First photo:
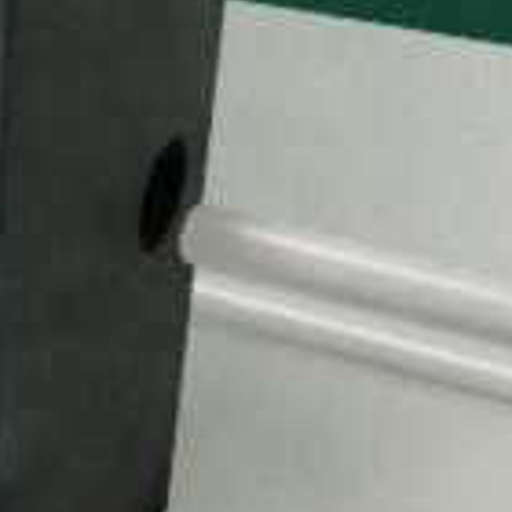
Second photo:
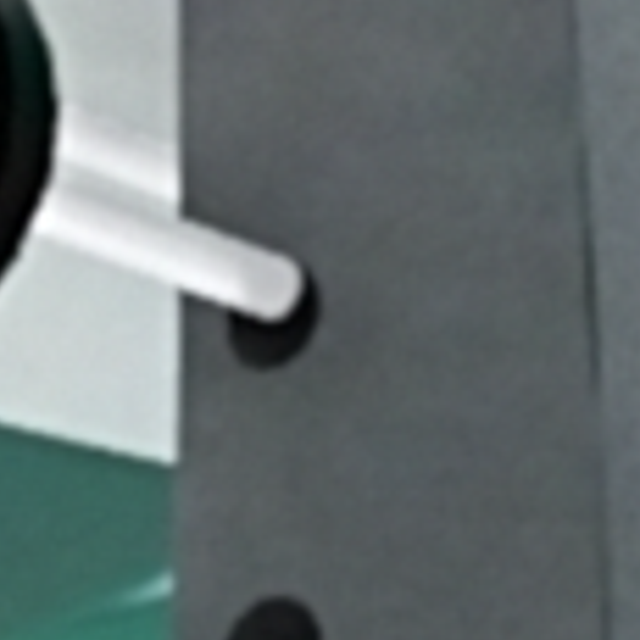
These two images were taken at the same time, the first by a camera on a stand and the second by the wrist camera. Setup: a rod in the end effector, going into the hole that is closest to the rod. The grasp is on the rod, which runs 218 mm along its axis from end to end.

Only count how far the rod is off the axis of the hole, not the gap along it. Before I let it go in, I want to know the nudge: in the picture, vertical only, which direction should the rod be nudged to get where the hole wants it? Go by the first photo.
Up
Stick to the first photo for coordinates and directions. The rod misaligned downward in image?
Yes
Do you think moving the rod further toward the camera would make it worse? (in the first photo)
Yes
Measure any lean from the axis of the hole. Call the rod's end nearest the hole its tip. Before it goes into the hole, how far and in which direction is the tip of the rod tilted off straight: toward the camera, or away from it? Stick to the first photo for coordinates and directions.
5° toward the camera
